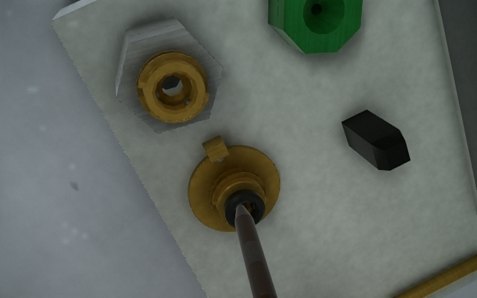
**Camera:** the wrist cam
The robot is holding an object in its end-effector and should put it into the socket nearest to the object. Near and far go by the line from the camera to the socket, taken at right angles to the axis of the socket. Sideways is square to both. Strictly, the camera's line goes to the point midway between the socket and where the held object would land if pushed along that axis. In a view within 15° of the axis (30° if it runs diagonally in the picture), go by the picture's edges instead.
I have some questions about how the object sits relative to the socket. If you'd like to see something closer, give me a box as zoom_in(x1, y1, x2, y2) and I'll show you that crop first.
zoom_in(180, 160, 280, 260)
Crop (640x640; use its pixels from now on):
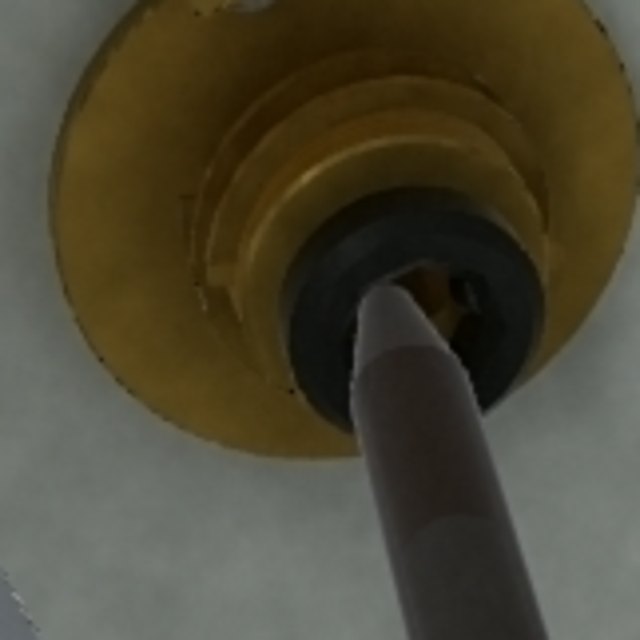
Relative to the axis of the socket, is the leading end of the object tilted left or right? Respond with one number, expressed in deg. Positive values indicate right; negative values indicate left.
6
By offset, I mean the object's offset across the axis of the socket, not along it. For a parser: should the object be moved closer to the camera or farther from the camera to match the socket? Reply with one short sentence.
It should be moved farther from the camera.
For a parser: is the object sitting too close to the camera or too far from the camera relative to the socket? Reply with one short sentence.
It is too close to the camera.
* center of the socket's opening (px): (422, 336)
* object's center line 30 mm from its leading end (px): (462, 582)
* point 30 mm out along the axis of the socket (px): (550, 582)
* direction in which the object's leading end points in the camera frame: [-0.14, -0.42, 0.90]
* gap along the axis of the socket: 2.6 mm
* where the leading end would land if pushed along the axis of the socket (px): (375, 286)
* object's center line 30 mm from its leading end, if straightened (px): (511, 552)
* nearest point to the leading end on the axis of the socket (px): (431, 355)
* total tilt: 6 deg
